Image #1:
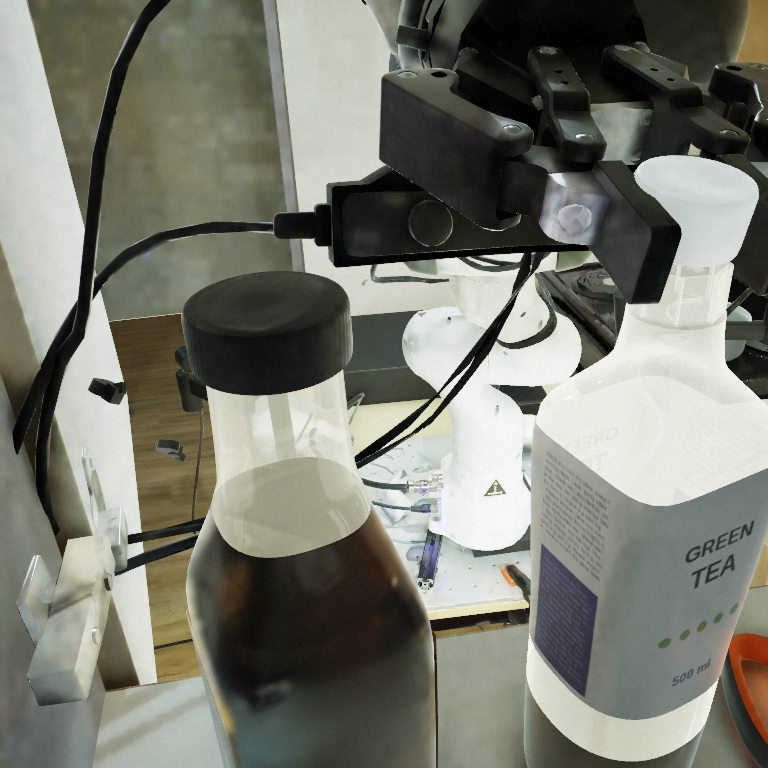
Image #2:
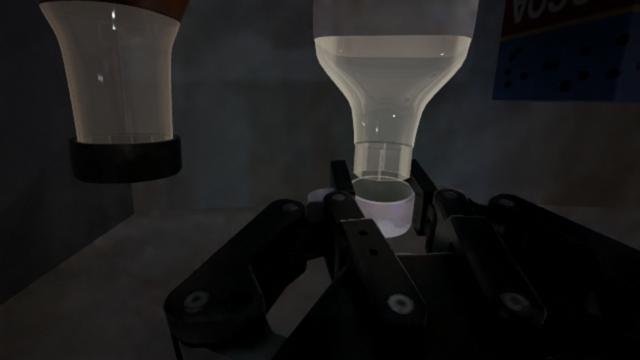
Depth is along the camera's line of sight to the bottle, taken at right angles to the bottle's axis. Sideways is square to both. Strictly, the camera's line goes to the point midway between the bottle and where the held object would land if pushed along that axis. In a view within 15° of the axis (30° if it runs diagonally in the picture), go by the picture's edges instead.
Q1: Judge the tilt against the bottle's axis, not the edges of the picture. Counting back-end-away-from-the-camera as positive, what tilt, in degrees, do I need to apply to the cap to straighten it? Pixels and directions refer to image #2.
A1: -11 degrees

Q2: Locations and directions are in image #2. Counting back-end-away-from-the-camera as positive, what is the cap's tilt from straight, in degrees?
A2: 11 degrees

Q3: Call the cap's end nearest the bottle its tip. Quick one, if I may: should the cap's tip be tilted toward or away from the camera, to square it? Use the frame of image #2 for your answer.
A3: Away

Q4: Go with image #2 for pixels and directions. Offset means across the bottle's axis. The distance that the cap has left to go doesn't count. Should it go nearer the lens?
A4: No

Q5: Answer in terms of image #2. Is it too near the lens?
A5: Yes
